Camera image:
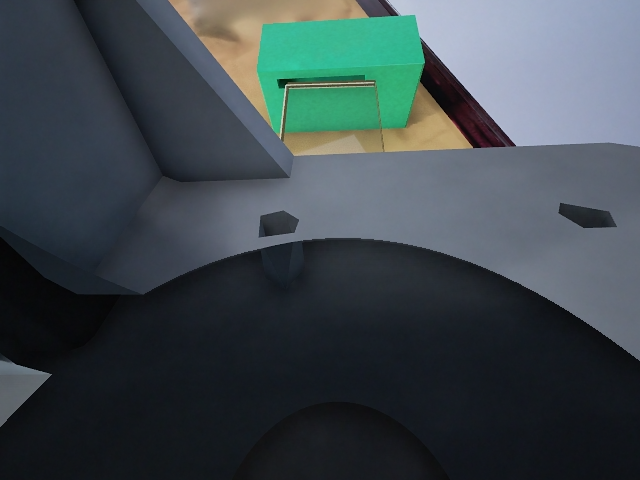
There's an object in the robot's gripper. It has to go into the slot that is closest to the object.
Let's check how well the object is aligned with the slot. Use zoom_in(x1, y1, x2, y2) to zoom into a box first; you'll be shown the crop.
zoom_in(230, 20, 420, 210)
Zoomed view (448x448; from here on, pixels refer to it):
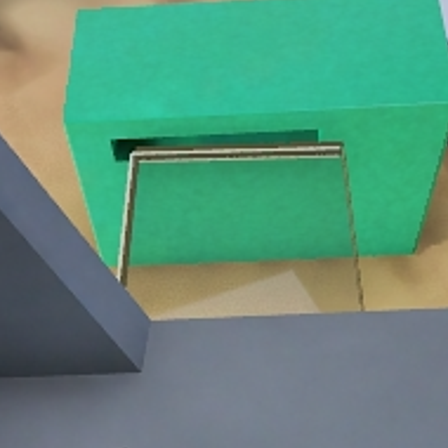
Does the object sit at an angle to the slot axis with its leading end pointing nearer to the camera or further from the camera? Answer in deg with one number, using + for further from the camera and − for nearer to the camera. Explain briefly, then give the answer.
If it were straight, the object would be seen about 38° from end-on
It's seen about 35° from end-on
Its rear end leans 38 - 35 = 3° nearer to the camera, so its leading end points further from the camera
Final answer: 3
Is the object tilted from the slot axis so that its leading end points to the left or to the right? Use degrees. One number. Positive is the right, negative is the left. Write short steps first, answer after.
Leading end at (237,146)
30 mm back along its center line: (238,235)
If it were straight, that would be at (239,240)
The difference has a component of 1.3 px to the left
At about 4.47 px/mm, that's 1.3 / 4.47 = 0.3 mm
Its rear end leans asin(0.3 / 30) = 1° that way, so its leading end points to the right
Final answer: 1
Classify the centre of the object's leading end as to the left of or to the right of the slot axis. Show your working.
Leading end at (237,146), slot at (215,145)
Gap along the axis ≈ 16.9 mm
Pushed straight in, it lands at (236,99)
Its miss has a component of 21.3 px to the right
Scale that way ≈ 3.83 px/mm
Offset = 21.3 / 3.83 = 5.6 mm
Final answer: Right
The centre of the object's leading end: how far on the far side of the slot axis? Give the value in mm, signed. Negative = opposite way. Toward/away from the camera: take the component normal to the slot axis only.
-13.0
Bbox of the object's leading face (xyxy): [134, 137, 342, 155]
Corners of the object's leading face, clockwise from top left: (134,147), (342,137), (341,146), (135,155)
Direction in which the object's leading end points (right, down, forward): [0.01, -0.90, 0.43]
